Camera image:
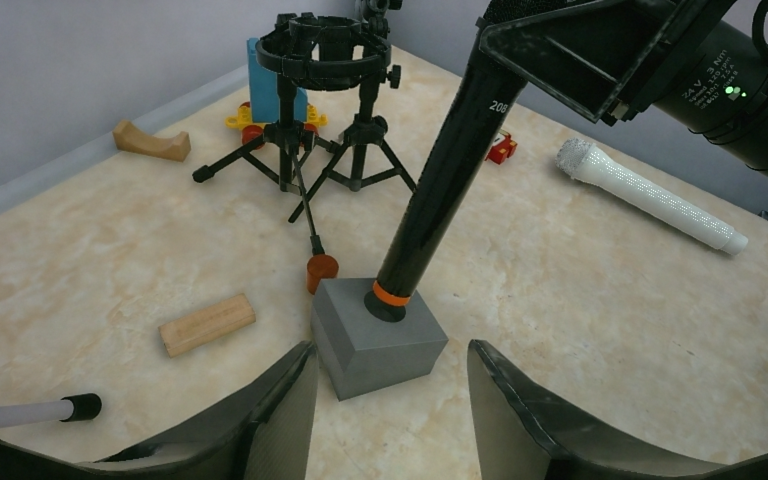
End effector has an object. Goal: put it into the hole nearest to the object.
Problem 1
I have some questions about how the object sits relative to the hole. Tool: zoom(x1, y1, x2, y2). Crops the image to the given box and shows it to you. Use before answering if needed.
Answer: zoom(300, 160, 510, 370)
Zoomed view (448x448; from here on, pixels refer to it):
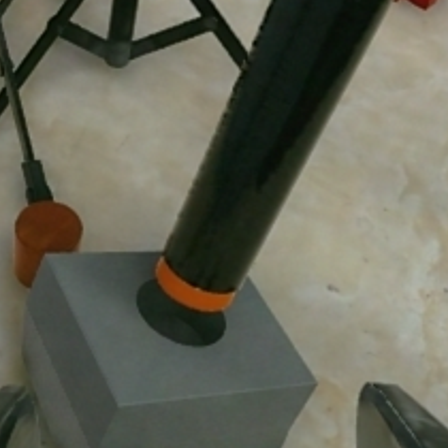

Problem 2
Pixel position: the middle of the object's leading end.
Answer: (193, 285)

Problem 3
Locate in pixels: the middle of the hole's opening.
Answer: (181, 311)

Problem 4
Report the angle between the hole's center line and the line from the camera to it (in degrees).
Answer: 52

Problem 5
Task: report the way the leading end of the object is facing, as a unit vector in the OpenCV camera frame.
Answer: [-0.36, 0.81, 0.47]

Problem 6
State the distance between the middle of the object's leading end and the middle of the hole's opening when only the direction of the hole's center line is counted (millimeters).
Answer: 12.4

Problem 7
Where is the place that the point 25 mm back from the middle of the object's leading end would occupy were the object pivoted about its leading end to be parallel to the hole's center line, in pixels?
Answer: (218, 236)

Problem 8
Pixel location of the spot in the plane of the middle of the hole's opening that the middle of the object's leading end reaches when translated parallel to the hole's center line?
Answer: (182, 308)

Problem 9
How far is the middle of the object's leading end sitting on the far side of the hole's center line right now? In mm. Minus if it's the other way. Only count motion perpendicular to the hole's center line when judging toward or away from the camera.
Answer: +1.7

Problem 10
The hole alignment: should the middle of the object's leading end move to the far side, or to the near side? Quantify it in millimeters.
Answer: 1.7 mm to the near side

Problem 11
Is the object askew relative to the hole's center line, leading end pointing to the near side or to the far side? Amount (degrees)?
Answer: 4° to the near side

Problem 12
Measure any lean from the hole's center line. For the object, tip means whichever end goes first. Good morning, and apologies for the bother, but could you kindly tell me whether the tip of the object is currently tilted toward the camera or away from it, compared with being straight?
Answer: Toward
